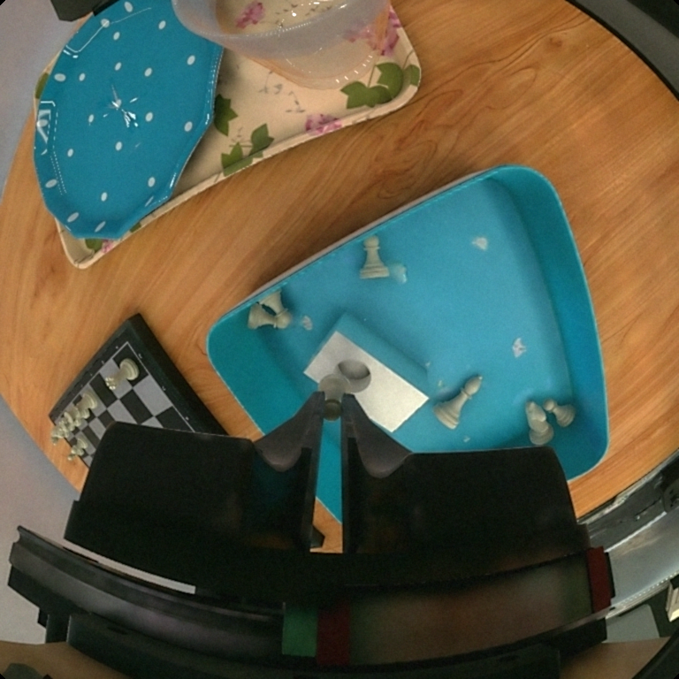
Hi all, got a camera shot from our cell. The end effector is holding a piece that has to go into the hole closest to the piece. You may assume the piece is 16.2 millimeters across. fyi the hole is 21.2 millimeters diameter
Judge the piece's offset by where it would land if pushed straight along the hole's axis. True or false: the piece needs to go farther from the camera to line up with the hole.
True
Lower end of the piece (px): (335, 387)
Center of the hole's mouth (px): (351, 376)
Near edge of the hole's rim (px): (357, 360)
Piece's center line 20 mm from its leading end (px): (331, 411)
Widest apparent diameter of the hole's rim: 39 px
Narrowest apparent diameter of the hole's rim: 33 px
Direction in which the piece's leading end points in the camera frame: [0.06, -0.42, 0.91]
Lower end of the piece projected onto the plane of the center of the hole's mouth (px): (341, 369)
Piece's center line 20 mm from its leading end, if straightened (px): (326, 410)
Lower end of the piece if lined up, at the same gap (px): (346, 395)
